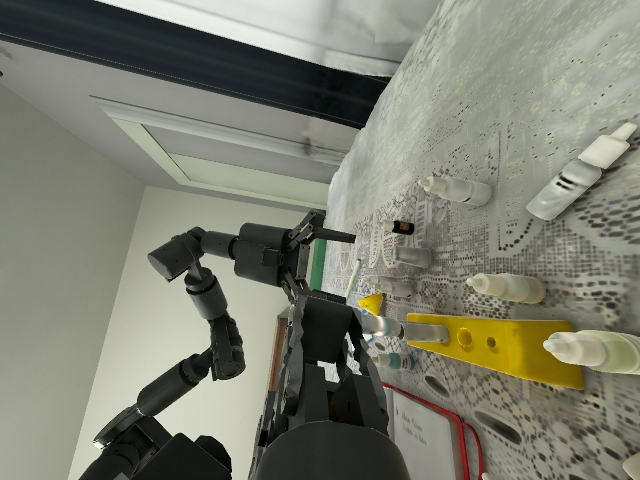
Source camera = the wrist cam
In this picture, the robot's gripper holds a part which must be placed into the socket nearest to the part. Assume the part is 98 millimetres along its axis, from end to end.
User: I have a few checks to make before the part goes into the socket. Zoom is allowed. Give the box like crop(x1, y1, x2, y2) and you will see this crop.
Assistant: crop(300, 240, 490, 430)
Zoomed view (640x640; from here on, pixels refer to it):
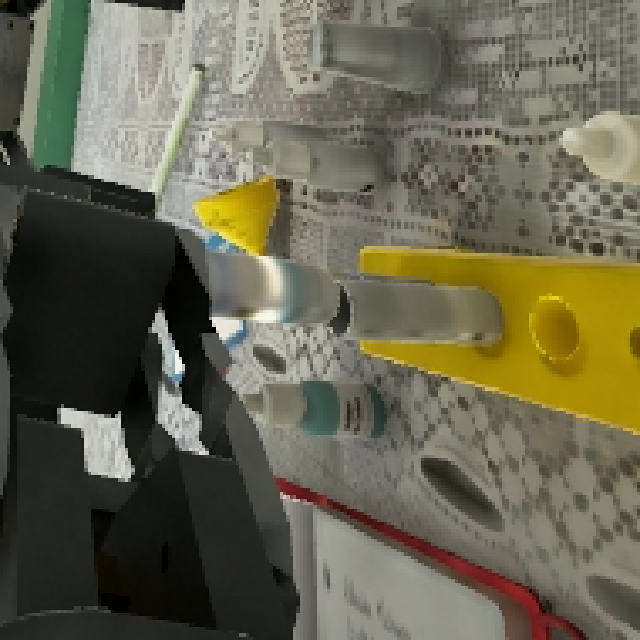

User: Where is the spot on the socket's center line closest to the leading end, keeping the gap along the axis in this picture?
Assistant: (333, 308)

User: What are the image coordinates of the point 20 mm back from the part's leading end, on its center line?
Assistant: (263, 288)

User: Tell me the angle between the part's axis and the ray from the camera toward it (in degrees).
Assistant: 52

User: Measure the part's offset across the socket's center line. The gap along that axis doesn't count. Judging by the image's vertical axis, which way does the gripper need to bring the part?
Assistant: Down

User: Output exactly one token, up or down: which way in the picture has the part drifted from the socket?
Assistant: up

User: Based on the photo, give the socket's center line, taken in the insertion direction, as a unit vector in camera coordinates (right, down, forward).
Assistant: [0.97, 0.15, 0.17]

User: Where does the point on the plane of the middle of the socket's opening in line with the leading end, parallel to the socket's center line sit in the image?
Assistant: (543, 316)

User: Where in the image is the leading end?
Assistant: (327, 296)

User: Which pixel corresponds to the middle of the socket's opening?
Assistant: (553, 328)

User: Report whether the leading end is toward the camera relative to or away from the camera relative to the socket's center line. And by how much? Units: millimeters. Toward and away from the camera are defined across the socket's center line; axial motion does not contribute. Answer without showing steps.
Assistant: 3.0 mm away

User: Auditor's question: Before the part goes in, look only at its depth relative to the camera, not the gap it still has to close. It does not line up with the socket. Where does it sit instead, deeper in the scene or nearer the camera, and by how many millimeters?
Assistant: Deeper in the scene, 3.0 mm

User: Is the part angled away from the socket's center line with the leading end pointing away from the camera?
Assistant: yes
